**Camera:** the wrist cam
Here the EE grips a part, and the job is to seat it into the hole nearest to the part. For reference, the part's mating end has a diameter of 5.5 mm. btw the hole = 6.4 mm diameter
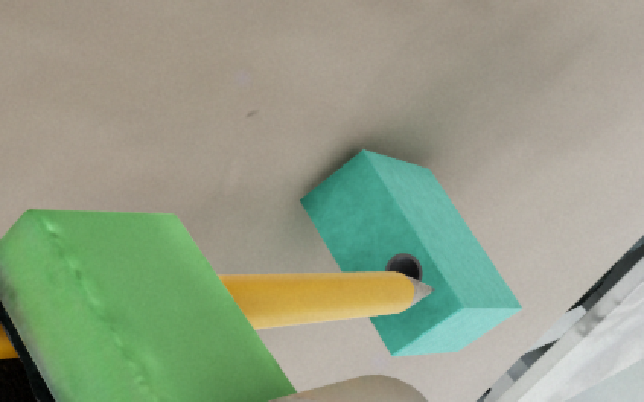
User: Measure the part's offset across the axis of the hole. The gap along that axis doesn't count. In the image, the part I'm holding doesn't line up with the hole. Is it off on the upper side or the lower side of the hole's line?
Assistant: lower

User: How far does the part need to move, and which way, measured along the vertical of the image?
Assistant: 3 mm toward the top

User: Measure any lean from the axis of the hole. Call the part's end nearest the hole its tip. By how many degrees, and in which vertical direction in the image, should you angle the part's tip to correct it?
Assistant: 2° down

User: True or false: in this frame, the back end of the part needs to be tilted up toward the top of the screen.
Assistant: True

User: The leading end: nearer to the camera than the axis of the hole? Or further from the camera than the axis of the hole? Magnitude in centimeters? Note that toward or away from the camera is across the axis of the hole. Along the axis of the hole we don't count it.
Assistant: Nearer, 0.7 cm

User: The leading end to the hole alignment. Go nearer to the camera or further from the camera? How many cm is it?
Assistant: Further, 0.7 cm

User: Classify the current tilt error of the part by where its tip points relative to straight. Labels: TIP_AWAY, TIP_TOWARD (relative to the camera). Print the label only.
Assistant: TIP_AWAY

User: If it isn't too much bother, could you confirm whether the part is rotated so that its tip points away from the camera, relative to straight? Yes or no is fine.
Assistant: Yes
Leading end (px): (433,289)
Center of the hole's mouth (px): (403,273)
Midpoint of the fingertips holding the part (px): (37,300)
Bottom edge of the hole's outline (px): (402,289)
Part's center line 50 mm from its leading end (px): (320,297)
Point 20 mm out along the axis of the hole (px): (358,269)
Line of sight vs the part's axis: 19 degrees
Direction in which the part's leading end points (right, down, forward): [0.52, 0.10, 0.85]
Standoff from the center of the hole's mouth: 0.1 cm
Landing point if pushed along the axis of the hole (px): (435,289)
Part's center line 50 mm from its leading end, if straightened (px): (306,283)
